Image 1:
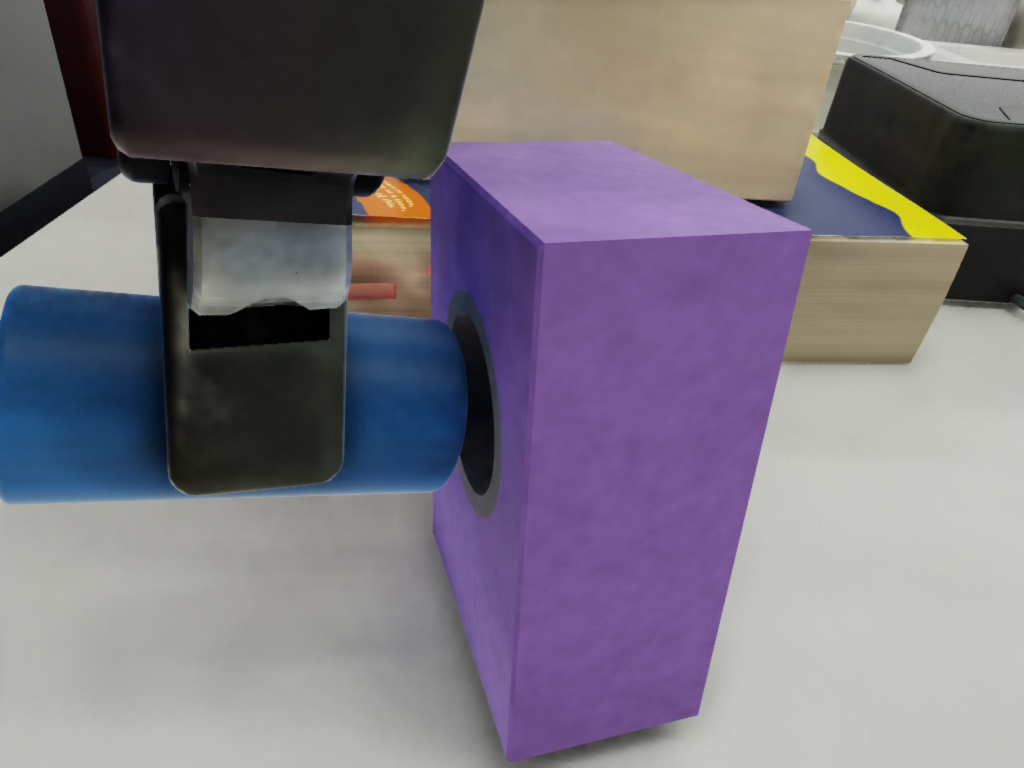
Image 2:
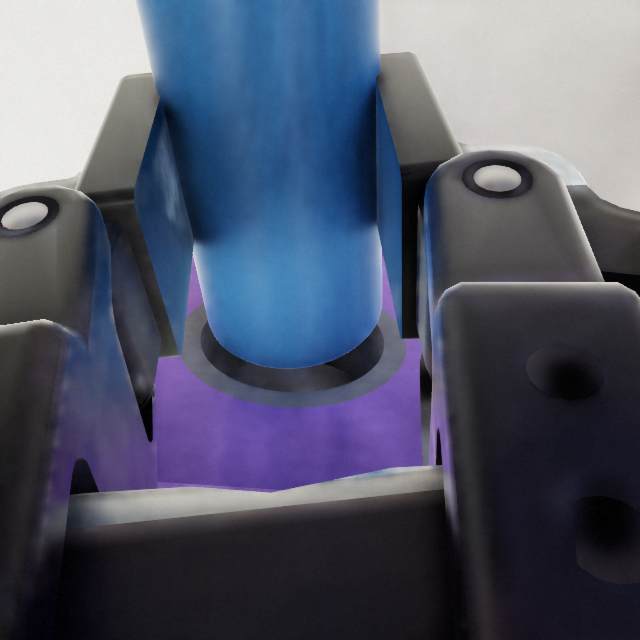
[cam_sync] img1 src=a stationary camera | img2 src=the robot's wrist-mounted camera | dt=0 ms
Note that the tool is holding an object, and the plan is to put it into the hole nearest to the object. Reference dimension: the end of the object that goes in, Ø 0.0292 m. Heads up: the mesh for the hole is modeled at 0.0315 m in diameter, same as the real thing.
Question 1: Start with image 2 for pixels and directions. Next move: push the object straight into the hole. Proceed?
Not yet. Swing the object's rear end 6.6 deg right and 11.9 deg away from the camera, pivoting on its leading end. Then slide it straight in.
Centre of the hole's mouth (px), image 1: x=469, y=403
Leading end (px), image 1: x=435, y=405
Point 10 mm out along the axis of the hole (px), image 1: x=411, y=410
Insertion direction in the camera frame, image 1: [0.96, -0.10, 0.28]
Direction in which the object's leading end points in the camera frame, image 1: [0.89, 0.04, 0.46]
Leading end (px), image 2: x=295, y=308
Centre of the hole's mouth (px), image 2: x=292, y=336
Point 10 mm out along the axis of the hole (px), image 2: x=294, y=285
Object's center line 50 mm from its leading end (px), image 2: x=260, y=4
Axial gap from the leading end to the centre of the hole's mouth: 5.9 mm
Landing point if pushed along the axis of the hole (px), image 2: x=294, y=337
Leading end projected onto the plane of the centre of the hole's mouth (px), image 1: x=469, y=401
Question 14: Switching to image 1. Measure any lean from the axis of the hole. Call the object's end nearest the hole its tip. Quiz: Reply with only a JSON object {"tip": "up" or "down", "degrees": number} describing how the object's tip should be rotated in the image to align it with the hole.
{"tip": "up", "degrees": 7.4}
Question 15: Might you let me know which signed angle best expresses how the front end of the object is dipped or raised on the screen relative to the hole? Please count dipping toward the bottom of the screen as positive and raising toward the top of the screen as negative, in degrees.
+7.4°
